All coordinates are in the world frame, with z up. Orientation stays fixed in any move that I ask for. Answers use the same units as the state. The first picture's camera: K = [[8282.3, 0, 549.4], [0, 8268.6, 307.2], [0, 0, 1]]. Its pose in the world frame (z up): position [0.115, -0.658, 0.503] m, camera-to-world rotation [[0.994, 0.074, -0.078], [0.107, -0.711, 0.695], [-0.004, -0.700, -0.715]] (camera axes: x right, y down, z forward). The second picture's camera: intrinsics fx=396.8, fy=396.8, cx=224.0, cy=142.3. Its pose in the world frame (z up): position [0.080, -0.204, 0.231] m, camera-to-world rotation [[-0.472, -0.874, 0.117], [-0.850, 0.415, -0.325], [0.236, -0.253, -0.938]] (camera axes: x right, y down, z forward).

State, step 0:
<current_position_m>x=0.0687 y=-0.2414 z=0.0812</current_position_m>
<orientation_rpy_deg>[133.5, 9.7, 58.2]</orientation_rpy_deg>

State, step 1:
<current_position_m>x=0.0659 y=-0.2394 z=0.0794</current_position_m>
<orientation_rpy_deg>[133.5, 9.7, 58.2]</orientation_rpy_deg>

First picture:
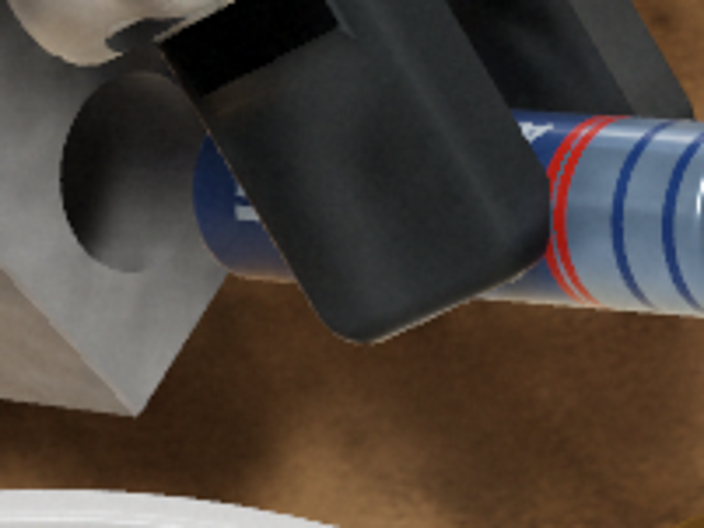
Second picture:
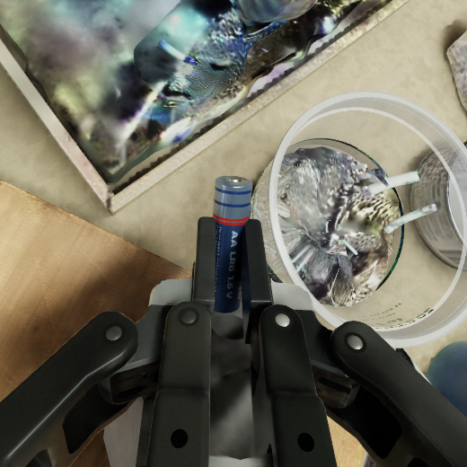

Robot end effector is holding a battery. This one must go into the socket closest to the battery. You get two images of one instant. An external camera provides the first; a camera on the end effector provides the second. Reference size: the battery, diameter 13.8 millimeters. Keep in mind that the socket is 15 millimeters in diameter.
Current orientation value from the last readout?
[133.5, 9.7, 58.2]
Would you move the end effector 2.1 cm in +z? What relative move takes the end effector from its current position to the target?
x=0.0000 y=0.0000 z=0.0210
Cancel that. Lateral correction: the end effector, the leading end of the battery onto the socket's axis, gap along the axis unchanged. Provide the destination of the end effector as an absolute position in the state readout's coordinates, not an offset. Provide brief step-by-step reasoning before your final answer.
Now at x=0.0659 y=-0.2394 z=0.0794
Move by x=-0.0030 y=-0.0024 z=0.0027
x: 0.0659 - 0.0030 = 0.0629
y: -0.2394 - 0.0024 = -0.2418
z: 0.0794 + 0.0027 = 0.0821
Answer: x=0.0629 y=-0.2418 z=0.0821
